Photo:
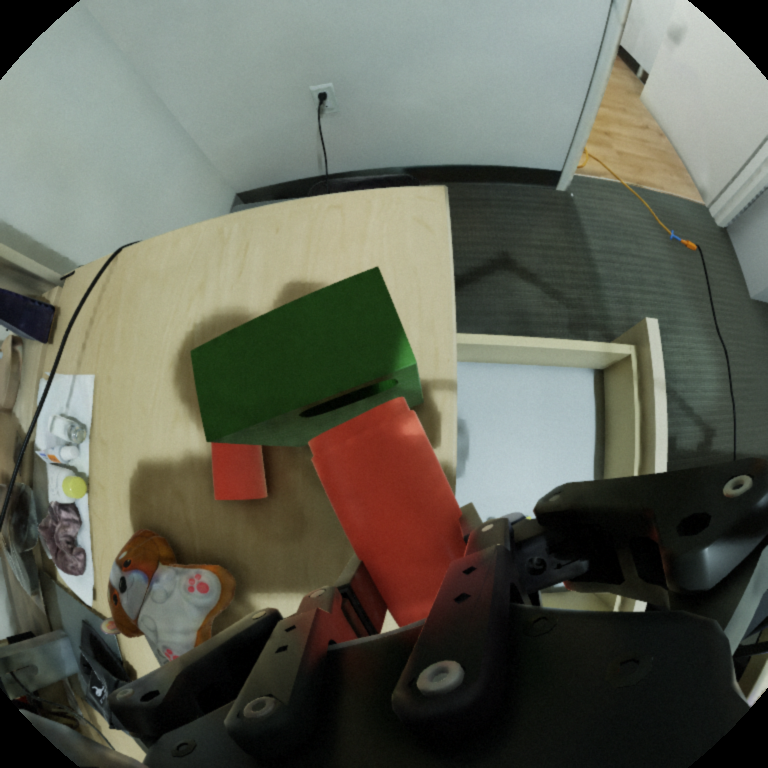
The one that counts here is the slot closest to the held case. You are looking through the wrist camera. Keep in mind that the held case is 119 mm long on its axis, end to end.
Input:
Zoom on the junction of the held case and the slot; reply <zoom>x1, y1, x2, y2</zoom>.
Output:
<zoom>180, 240, 580, 640</zoom>
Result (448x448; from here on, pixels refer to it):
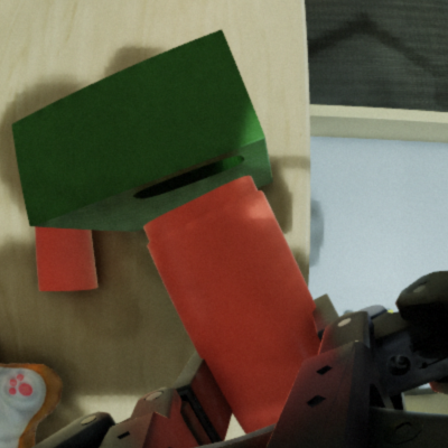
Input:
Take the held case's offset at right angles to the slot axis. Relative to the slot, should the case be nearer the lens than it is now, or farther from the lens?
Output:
Farther
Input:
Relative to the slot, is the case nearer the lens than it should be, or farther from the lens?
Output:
Nearer
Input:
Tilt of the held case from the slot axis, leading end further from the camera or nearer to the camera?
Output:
Further
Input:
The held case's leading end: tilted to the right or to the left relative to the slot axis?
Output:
Left
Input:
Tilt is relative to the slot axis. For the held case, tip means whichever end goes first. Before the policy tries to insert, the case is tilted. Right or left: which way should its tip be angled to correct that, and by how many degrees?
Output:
Right, 6 degrees
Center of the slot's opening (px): (188, 178)
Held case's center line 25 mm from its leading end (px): (228, 270)
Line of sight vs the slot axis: 78°
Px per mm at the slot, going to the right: 2.7
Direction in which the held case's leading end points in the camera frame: [-0.42, -0.87, 0.24]
